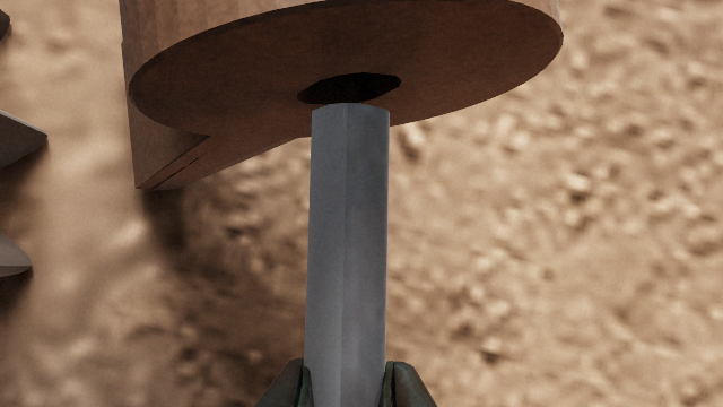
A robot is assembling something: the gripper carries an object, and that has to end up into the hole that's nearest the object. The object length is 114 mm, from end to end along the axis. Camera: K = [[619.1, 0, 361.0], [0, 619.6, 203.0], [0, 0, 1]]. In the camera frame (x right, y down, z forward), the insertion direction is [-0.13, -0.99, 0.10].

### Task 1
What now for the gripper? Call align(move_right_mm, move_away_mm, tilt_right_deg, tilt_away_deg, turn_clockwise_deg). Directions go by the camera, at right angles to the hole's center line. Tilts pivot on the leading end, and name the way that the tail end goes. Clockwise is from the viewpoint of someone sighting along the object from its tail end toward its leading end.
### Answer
align(0.2, -3.3, 9, 1, 0)

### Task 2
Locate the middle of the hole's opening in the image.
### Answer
(348, 90)

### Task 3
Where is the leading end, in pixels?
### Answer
(350, 113)

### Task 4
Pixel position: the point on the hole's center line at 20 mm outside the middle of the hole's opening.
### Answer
(366, 218)

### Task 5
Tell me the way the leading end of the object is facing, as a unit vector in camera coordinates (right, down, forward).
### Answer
[0.02, -0.99, 0.11]

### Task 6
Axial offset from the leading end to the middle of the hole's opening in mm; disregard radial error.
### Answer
3 mm

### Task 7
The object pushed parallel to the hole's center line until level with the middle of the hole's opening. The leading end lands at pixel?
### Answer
(348, 96)
